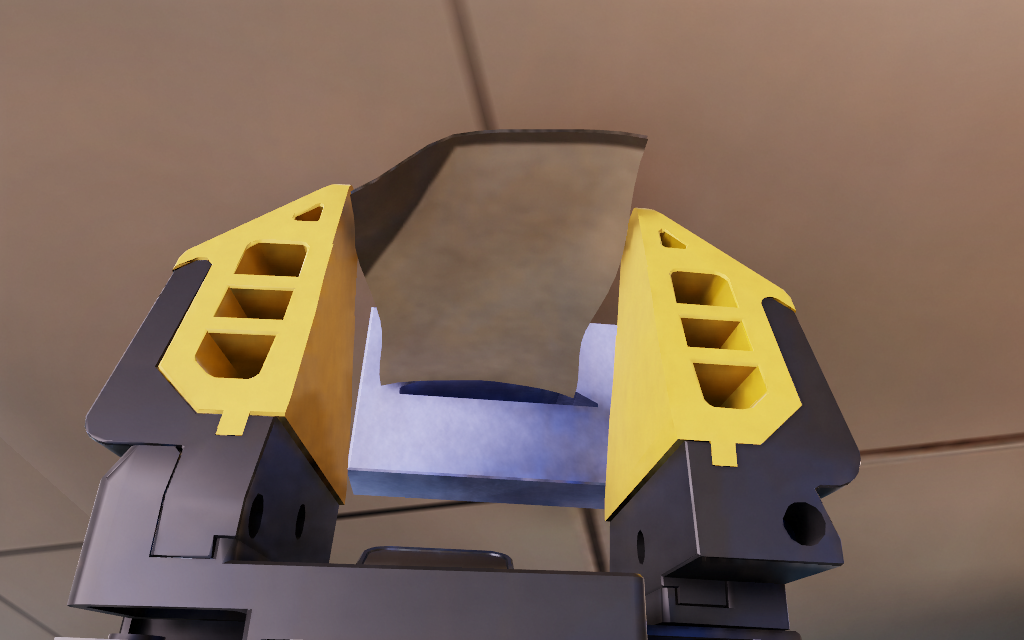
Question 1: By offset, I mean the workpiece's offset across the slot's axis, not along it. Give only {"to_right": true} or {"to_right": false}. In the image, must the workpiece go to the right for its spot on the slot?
{"to_right": true}
